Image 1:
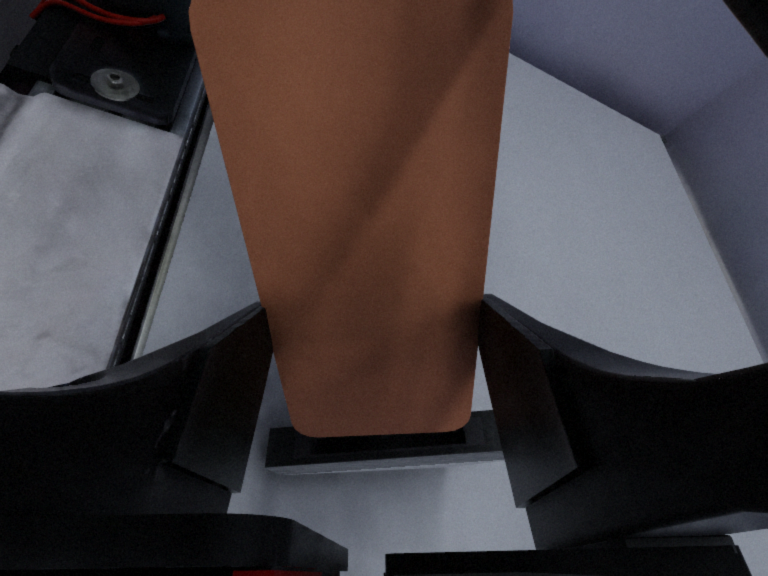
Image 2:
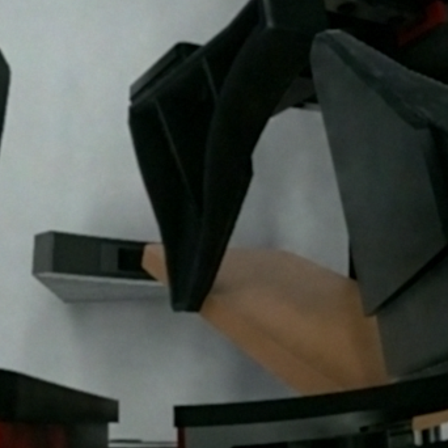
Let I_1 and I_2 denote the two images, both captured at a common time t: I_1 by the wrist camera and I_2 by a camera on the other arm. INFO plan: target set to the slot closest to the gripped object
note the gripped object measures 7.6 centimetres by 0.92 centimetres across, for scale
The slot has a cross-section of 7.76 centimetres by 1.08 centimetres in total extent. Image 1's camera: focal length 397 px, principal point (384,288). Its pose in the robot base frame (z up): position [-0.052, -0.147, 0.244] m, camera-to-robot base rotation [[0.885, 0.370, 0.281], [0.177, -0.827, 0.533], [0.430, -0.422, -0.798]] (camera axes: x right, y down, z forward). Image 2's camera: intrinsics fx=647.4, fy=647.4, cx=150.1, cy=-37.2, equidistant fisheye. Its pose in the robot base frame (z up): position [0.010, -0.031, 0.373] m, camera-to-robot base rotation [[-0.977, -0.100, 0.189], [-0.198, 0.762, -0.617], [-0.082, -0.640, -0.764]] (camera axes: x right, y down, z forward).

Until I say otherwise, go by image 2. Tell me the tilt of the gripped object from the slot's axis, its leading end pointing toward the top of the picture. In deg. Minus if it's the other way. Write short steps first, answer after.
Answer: Leading end at (214,255)
50 mm back along its center line: (270,289)
If it were straight, that would be at (287,241)
The difference has a component of 43.5 px toward the bottom of the picture
At about 2.44 px/mm, that's 43.5 / 2.44 = 17.8 mm
Its tail end leans asin(17.8 / 50) = 21° that way, so its leading end points toward the top of the picture
So: 21

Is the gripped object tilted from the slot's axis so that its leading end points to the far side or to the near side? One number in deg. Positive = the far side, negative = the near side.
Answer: 12

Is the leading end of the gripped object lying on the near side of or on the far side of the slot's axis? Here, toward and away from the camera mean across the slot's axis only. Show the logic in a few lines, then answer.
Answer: Image 2: leading end at (214,255), slot at (188,264)
Image 1: leading end at (381,426), slot at (386,437)
Let g be the gap along the axis, d the offset away from image 2's camera, and s the offset downward in image 2
s ≈ -1.8 mm
In image 2 it looks 12.3 mm out along the axis: 0.56 g + 0.83 d = 12.3
In image 1 it looks 1.1 mm across the axis (right is positive): -0.94 d + 0.34 s = 1.1
Solving: g = 24.7 mm, d = -1.8 mm
So: near side

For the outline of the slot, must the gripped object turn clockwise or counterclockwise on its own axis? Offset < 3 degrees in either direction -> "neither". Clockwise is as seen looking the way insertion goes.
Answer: neither
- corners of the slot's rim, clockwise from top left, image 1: (311,432), (462,420), (466,443), (310,454)
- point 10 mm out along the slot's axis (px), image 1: (382,432)
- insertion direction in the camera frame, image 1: [0.17, 0.56, 0.81]
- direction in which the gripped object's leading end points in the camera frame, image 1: [0.05, 0.84, 0.53]
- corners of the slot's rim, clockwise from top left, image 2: (118,247), (250,257), (251,276), (117,270)
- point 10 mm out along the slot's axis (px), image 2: (200,262)
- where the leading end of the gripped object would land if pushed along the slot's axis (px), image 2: (185,261)
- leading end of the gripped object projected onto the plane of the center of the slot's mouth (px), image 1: (390,440)
